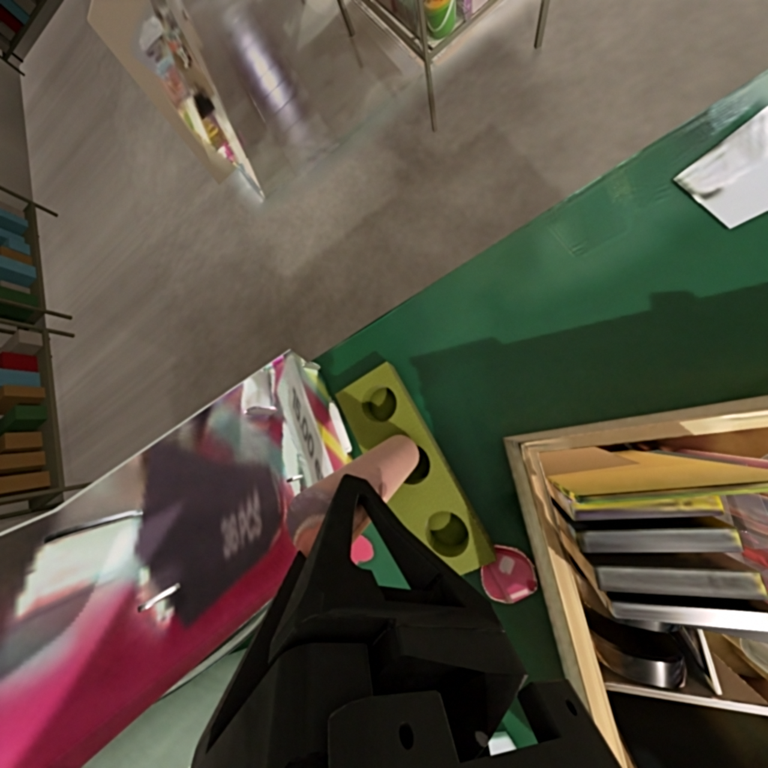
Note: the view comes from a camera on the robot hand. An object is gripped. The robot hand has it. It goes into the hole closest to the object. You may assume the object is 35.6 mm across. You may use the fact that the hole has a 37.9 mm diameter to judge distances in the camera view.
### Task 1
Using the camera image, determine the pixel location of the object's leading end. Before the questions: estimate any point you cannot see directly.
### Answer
(401, 453)
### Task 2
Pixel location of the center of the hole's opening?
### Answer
(410, 463)
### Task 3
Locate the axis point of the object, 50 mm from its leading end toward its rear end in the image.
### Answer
(380, 471)
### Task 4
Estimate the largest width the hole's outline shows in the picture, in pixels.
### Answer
42 px
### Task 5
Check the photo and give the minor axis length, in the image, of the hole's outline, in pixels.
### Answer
38 px
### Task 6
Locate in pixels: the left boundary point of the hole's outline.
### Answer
(390, 462)
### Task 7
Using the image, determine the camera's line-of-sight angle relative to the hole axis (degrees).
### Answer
16°
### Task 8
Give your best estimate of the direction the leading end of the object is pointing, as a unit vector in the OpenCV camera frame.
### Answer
[0.38, -0.02, 0.92]
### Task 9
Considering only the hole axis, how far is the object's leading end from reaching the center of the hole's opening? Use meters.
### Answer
Can't tell exactly from this far: roughly 0.000 to 0.019 m. A closer look would help.
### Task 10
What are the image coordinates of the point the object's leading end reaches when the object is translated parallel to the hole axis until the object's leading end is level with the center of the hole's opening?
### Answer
(402, 452)
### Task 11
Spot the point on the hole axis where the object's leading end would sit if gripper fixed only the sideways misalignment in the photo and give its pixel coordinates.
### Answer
(408, 464)
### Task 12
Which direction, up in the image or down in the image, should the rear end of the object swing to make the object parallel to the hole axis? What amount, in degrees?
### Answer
Up, 8°
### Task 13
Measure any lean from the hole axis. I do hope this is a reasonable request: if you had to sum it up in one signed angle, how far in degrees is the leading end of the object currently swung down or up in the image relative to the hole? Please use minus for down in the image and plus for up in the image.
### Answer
+8°
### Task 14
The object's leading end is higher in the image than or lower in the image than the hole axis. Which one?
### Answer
Higher
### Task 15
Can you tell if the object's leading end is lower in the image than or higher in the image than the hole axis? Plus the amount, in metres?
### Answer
Higher, 0.010 m
